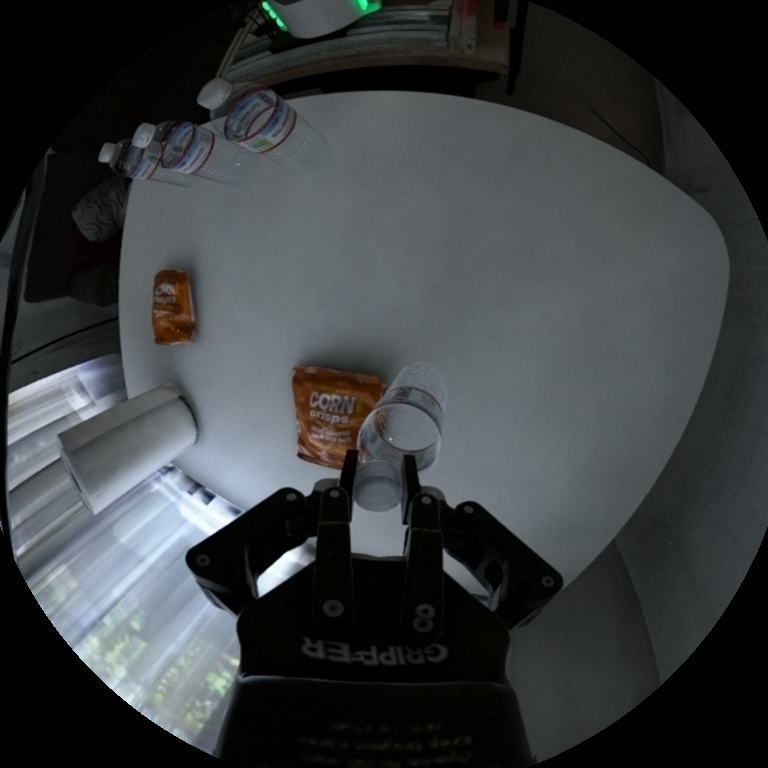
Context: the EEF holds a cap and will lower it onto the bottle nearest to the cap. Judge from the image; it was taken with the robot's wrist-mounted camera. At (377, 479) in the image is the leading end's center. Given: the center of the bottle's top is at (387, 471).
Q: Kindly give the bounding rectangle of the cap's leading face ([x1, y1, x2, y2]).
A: [353, 459, 402, 497]
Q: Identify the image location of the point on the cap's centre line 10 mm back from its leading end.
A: (377, 490)
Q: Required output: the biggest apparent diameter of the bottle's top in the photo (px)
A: 44
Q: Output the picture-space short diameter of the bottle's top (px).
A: 34
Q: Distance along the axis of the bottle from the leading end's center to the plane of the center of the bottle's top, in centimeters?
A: 2.34 cm
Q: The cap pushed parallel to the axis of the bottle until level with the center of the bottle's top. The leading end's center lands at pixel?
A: (387, 457)
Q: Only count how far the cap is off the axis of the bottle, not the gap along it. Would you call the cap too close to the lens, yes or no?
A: Yes
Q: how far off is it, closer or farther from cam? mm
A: closer, 10.2 mm
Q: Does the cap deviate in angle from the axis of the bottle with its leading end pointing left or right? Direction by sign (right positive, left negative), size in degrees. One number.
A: -15.0
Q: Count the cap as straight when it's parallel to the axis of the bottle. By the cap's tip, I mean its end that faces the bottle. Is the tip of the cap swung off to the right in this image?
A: No.
